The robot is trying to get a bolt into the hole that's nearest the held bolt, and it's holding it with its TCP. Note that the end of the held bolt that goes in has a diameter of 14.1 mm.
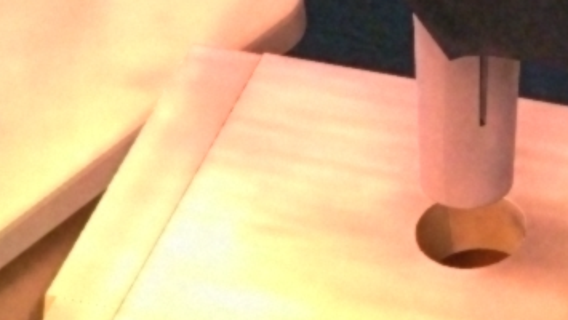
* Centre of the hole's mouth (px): (470, 229)
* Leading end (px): (466, 181)
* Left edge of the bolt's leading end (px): (418, 182)
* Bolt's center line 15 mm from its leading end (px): (467, 99)
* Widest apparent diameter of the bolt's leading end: 95 px
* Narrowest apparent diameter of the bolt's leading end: 58 px
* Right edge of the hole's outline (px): (526, 224)
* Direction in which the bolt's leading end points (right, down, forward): [0.01, 0.78, 0.63]
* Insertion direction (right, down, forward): [0.10, 0.72, 0.68]
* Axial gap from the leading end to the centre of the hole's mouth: 10.3 mm
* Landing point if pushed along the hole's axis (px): (471, 232)
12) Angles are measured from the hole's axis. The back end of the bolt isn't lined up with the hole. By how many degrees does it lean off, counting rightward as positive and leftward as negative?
+5°
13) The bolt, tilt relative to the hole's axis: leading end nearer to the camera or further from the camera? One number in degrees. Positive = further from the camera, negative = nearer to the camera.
-4
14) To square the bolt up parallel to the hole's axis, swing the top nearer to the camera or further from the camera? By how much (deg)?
4 degrees nearer
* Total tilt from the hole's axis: 7 degrees
